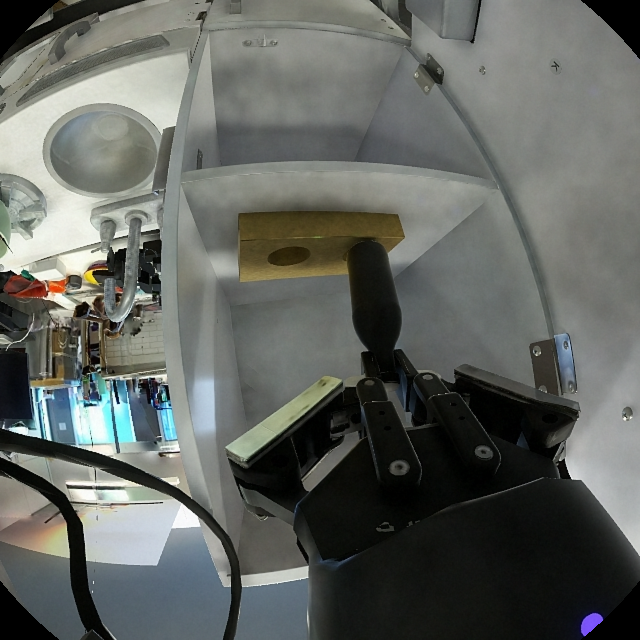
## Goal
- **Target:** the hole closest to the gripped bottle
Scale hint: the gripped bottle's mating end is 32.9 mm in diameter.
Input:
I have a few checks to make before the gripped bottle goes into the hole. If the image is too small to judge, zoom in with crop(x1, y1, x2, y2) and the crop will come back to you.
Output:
crop(210, 170, 480, 440)
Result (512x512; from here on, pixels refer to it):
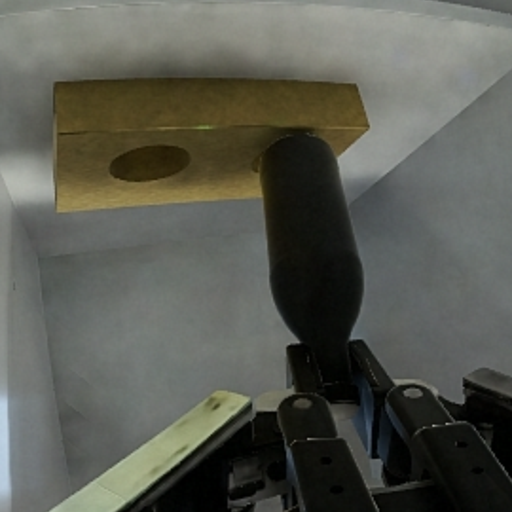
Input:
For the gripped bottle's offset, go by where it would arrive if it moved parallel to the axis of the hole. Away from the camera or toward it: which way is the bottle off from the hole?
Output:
toward
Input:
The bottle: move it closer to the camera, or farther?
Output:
Farther
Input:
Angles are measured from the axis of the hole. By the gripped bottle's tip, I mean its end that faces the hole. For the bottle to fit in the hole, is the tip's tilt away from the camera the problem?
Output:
Yes
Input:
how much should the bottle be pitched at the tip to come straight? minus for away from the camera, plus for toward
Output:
+26.6°
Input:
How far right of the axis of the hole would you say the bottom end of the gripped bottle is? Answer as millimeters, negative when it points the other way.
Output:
3
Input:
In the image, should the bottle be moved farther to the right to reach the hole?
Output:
No
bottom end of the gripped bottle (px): (297, 162)
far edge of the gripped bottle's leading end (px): (302, 189)
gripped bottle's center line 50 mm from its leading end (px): (314, 258)
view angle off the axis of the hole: 68.0°
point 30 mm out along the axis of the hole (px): (302, 222)
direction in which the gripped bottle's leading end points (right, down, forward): [-0.01, -0.81, 0.59]
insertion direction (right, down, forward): [-0.17, -0.97, 0.18]
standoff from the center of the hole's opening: 10 mm
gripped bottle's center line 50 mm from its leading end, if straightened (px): (324, 281)
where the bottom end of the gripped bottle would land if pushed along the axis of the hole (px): (291, 140)
